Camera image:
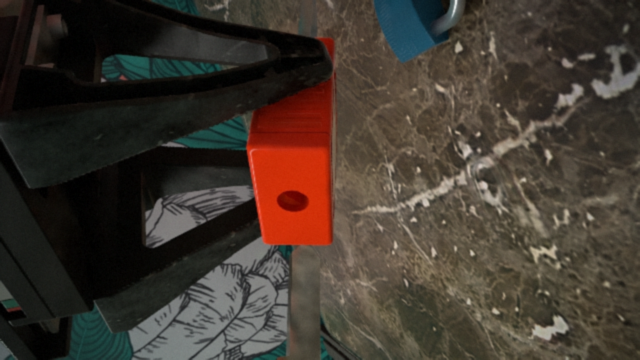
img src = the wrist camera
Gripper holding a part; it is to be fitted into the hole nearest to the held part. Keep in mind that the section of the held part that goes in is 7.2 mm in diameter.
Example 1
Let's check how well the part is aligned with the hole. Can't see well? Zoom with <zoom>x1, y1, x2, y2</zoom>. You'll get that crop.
<zoom>170, 120, 410, 360</zoom>
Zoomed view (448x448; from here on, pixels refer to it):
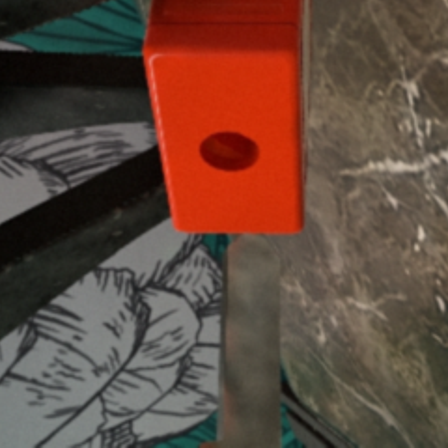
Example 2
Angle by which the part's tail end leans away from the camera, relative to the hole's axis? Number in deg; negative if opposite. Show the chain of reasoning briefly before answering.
If it were straight, the part would be seen about 53° from end-on
It's seen about 55° from end-on
Its tail end leans 55 - 53 = 2° further from the camera, so its leading end points nearer to the camera
=> +2
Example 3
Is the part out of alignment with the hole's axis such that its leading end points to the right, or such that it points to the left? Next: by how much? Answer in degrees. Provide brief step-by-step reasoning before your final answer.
Leading end at (251, 237)
20 mm back along its center line: (249, 378)
If it were straight, that would be at (241, 375)
The difference has a component of 8.3 px to the right
At about 8.52 px/mm, that's 8.3 / 8.52 = 1.0 mm
Its tail end leans asin(1.0 / 20) = 3° that way, so its leading end points to the left
=> left, 3°
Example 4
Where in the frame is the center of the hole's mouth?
(229, 151)
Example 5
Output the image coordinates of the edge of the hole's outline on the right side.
(259, 154)
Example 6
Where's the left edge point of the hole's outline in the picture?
(199, 149)
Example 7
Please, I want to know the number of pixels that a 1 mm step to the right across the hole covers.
7.2
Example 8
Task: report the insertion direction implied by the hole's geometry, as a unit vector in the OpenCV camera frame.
[0.04, -0.73, 0.69]
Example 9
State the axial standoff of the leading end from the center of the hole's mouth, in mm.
14.5 mm
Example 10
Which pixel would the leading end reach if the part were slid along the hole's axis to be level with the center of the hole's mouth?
(257, 153)
